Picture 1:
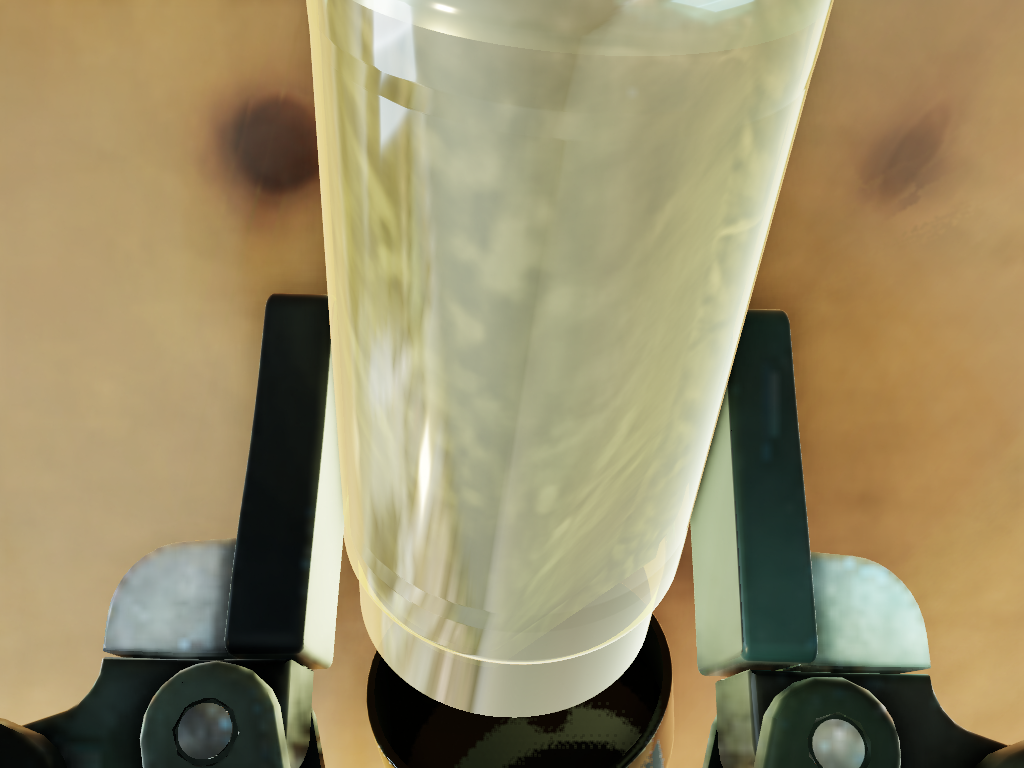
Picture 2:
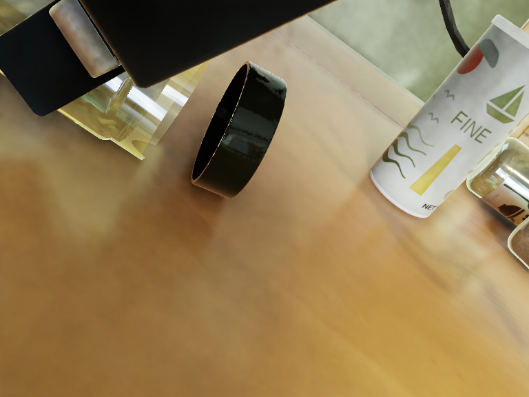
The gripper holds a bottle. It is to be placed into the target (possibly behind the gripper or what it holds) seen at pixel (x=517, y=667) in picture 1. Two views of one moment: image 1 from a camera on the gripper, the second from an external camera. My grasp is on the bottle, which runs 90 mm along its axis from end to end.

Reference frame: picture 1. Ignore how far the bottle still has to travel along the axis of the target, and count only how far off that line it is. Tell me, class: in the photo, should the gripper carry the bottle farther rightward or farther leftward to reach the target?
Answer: It should carry it farther leftward.

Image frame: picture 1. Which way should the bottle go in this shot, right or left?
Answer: It should go left.

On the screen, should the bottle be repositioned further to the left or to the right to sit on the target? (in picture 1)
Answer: It should be repositioned further to the left.

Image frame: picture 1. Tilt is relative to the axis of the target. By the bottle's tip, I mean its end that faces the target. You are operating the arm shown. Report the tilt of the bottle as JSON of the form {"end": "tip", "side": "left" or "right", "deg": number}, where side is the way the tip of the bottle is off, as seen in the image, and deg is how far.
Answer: {"end": "tip", "side": "left", "deg": 10.0}

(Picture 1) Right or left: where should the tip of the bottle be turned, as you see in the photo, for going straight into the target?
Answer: right

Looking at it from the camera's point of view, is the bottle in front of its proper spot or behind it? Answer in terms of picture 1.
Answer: behind

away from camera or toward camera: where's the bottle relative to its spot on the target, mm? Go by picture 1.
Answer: away from camera, 2.5 mm

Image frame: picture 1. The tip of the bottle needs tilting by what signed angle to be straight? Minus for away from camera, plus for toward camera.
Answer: +6.8°

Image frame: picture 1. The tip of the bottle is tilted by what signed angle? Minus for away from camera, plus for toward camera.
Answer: -6.8°
